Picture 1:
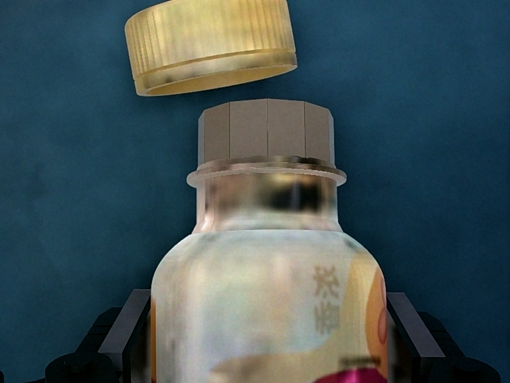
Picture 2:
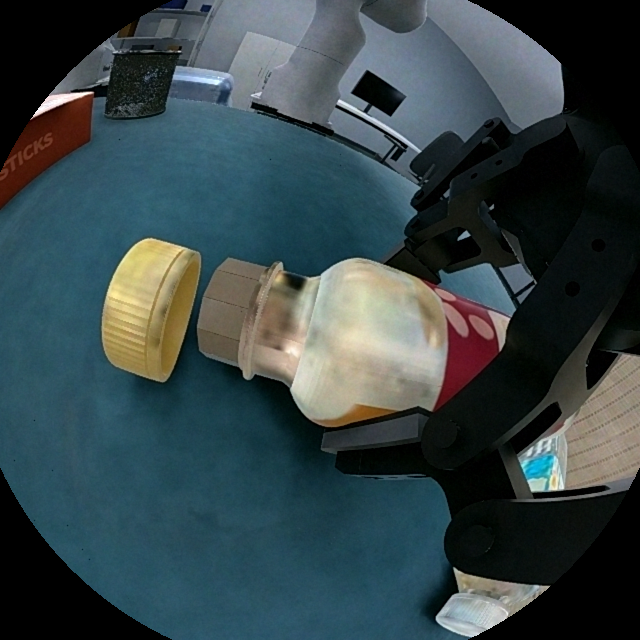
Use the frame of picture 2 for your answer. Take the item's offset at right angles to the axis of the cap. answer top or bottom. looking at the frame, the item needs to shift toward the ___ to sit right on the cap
bottom
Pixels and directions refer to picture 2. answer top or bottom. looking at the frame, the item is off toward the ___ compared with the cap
top
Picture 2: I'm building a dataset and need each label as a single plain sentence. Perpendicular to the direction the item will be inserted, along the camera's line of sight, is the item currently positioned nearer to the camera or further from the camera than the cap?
It is positioned further from the camera.
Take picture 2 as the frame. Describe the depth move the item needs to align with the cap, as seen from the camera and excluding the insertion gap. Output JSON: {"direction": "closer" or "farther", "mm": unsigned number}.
{"direction": "closer", "mm": 8.7}
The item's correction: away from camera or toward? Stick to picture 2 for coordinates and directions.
Toward the camera.
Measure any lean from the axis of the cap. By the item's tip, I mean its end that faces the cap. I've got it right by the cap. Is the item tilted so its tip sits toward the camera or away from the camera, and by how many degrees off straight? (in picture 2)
Tip away from the camera, 17°
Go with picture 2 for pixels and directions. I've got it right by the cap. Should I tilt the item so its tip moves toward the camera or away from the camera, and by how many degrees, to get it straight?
Tip toward the camera, 17°
